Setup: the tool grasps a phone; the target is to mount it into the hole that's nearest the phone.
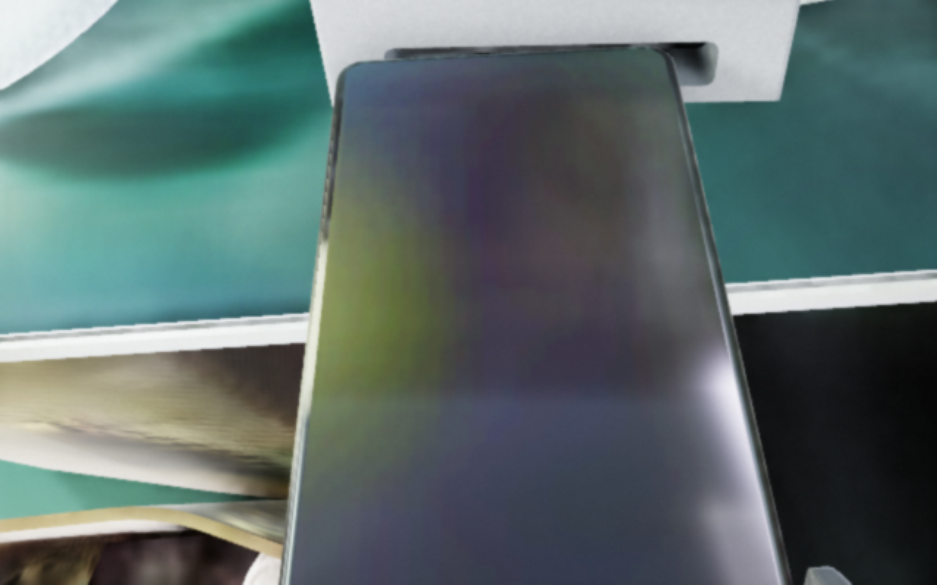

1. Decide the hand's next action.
Swing the phone's back end 5 deg left and 7 deg toward the camera, pivoting on its leading end. Move the phone 10 mm right and 2 mm away from the camera. Then push it straight in.
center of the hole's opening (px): [548, 67]
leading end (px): [503, 67]
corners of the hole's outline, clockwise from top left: [382, 48], [720, 41], [713, 85], [389, 91]
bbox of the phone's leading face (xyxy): [346, 41, 662, 91]
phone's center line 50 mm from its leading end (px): [513, 247]
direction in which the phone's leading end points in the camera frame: [-0.01, -0.80, 0.59]
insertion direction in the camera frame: [0.08, -0.72, 0.69]
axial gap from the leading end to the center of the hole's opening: 3 mm
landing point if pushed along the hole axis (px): [504, 58]
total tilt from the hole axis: 9 deg
